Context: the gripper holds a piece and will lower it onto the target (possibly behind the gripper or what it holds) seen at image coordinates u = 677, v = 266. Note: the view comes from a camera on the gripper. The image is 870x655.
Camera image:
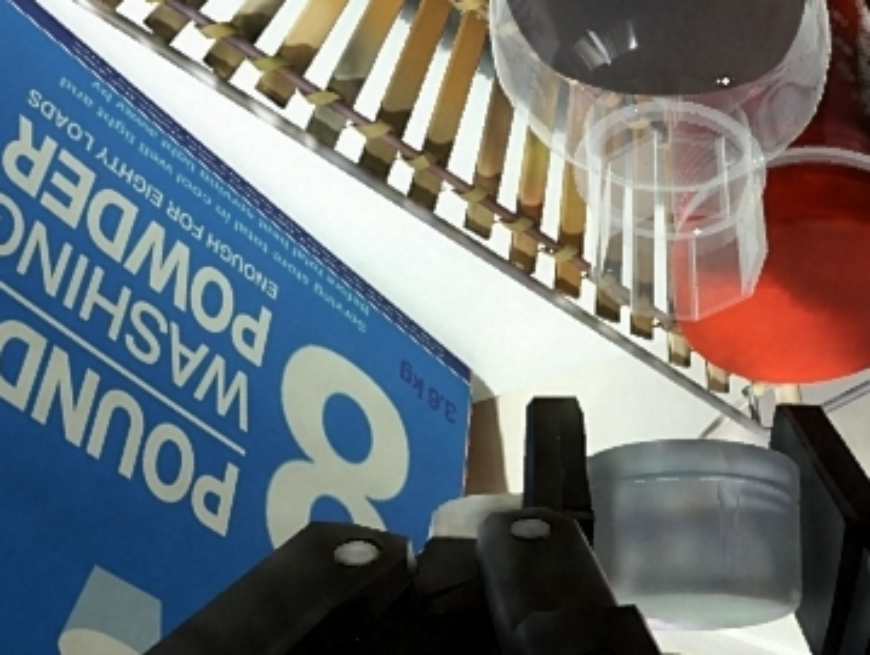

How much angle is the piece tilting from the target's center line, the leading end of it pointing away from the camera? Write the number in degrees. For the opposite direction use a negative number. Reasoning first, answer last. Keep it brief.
If it were straight, the piece would be seen about 59° from end-on
It's seen about 73° from end-on
Its back end leans 73 - 59 = 14° away from the camera, so its leading end points towards the camera
Final answer: -14
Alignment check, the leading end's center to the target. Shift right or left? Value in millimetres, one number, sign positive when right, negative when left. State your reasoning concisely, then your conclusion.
Leading end at (685, 474), target at (677, 266)
Gap along the axis ≈ 31.3 mm
Pushed straight on, it lands at (680, 297)
Its miss has a component of 2.3 px right
Scale that way ≈ 6.66 px/mm
Offset = 2.3 / 6.66 = 0.3 mm
Final answer: -0.3
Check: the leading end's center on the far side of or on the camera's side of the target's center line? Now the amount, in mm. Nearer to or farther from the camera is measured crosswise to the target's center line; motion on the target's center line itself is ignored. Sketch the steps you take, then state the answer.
Leading end at (685, 474), target at (677, 266)
Gap along the axis ≈ 31.3 mm
Pushed straight on, it lands at (680, 297)
Its miss has a component of 30.9 px away from the camera
Scale that way ≈ 4.35 px/mm
Offset = 30.9 / 4.35 = 7.1 mm
Final answer: far side, 7.1 mm
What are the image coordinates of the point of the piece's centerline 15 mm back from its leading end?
(686, 582)
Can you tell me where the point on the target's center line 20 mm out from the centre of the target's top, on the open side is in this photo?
(680, 376)
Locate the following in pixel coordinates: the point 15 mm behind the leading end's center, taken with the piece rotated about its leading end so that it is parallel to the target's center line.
(686, 573)
